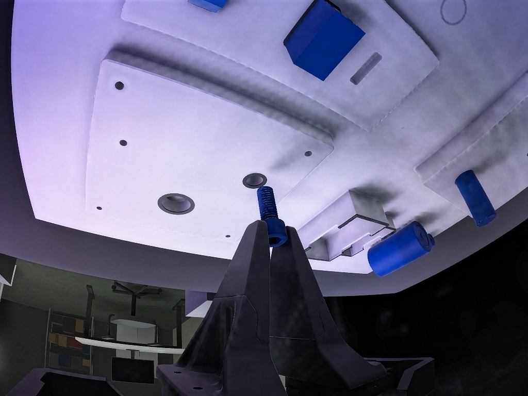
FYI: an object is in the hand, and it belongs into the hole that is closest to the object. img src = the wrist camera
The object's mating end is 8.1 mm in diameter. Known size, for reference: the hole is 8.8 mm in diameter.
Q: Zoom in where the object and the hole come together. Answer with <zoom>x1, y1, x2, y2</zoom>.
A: <zoom>200, 140, 320, 260</zoom>
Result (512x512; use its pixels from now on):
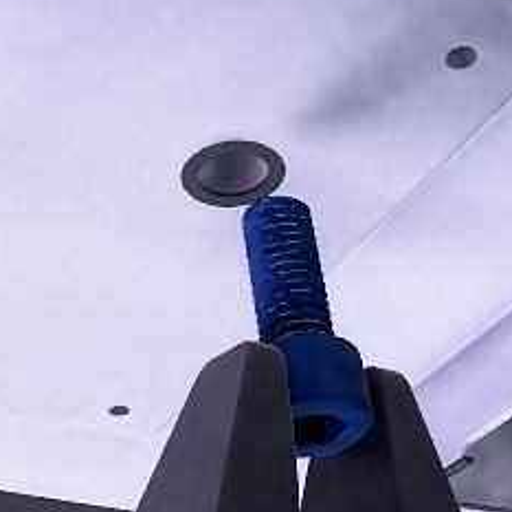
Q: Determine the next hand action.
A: Move the object 4 mm left and 4 mm to the far side. Then guide it straight in.
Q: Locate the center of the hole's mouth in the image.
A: (233, 175)
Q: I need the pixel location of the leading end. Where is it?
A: (275, 215)
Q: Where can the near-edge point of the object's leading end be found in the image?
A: (273, 192)
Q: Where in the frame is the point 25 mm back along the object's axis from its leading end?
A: (308, 403)
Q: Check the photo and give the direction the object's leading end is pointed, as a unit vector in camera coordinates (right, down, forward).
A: [-0.13, -0.79, 0.60]
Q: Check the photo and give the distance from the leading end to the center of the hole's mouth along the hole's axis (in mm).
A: 10 mm
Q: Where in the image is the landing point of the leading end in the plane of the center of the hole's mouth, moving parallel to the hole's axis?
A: (266, 148)
